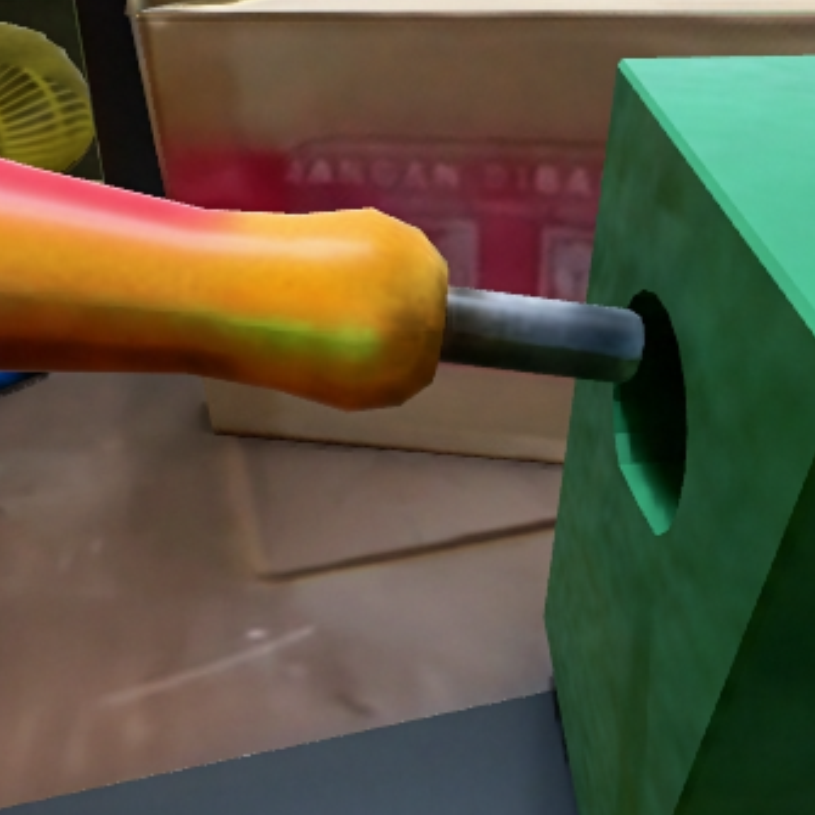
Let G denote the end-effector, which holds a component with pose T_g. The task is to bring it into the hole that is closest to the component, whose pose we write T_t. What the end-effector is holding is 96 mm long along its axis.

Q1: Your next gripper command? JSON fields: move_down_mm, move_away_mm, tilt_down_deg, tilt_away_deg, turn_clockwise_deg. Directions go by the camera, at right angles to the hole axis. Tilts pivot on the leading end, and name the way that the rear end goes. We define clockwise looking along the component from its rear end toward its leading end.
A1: {"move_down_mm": 5.8, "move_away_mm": 7.5, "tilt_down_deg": 8, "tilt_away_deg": 4, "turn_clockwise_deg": 0}
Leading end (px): x=631, y=347
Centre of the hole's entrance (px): x=644, y=413
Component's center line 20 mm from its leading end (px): x=392, y=316
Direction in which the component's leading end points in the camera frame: [0.99, 0.12, 0.10]
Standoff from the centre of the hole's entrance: 3 mm
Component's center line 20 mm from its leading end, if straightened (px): x=390, y=354
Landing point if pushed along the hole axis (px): x=668, y=346
